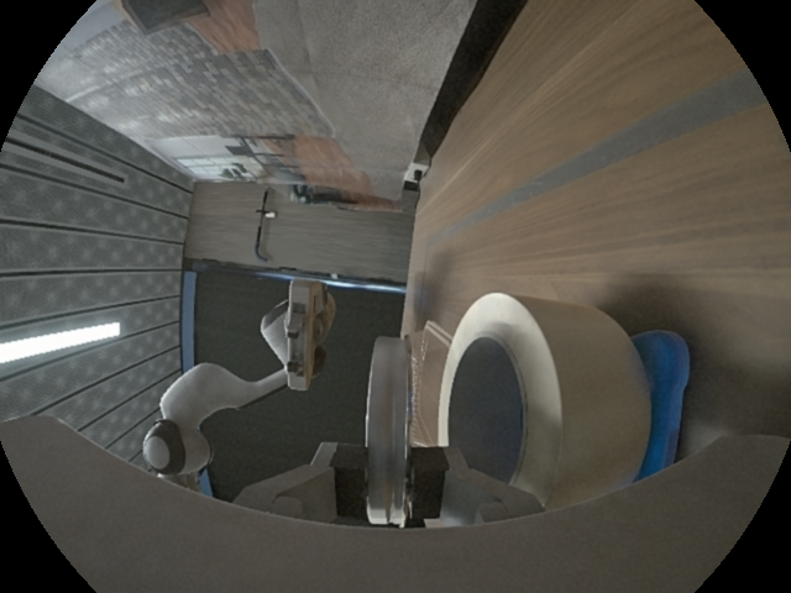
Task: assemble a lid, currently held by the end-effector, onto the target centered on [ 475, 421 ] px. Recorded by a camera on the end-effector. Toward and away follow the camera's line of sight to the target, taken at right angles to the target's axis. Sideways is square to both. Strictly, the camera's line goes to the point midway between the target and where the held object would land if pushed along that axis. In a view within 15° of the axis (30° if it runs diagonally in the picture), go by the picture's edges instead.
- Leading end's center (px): [405, 431]
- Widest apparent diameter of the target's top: 257 px
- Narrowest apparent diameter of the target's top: 121 px
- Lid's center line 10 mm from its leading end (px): [382, 430]
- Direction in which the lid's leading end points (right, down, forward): [1.00, 0.04, 0.01]
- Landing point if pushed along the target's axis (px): [470, 431]

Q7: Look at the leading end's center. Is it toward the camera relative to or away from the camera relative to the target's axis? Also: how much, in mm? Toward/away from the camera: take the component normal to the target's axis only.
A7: Away, 5.8 mm

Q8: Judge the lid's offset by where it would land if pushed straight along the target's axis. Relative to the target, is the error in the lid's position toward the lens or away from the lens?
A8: Away from the lens

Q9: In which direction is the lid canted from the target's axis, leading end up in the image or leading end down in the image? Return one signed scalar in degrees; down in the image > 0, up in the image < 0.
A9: -1

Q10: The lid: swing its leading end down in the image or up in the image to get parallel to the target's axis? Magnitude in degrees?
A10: Down, 1°

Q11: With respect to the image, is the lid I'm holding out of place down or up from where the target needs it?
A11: down

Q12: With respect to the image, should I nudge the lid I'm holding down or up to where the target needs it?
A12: up

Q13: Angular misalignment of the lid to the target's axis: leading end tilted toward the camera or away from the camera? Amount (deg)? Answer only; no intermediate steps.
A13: Toward, 8°

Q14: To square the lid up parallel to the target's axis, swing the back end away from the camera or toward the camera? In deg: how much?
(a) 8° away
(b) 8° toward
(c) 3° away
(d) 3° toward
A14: b
